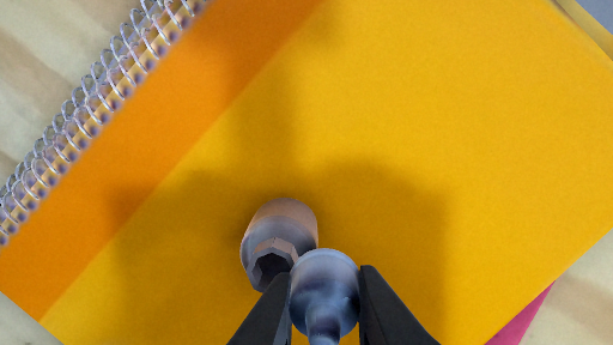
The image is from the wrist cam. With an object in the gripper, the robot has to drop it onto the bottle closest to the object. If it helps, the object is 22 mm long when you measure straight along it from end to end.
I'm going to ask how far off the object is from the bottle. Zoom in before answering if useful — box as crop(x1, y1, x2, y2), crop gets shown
crop(110, 65, 390, 345)
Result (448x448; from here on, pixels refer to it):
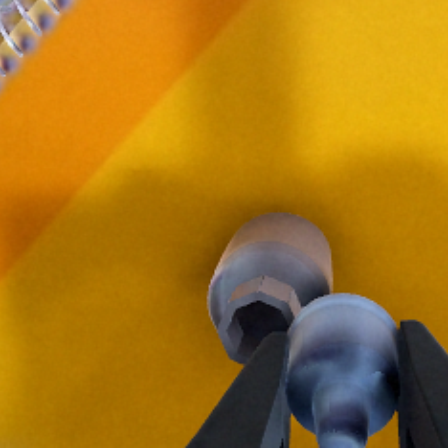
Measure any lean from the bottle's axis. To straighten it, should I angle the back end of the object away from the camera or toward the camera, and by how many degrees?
Toward the camera, 11.6 degrees
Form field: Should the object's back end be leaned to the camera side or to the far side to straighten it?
The back end should be leaned 11.6° to the camera side.
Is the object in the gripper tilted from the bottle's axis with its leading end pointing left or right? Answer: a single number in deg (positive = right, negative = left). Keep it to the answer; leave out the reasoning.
-2.1
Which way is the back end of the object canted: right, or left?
It's canted right.
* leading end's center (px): x=344, y=342
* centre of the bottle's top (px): x=258, y=331
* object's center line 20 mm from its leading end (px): x=343, y=433
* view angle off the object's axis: 33.4 deg
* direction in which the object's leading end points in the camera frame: [0.05, -0.35, 0.93]
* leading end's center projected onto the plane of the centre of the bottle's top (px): x=344, y=334
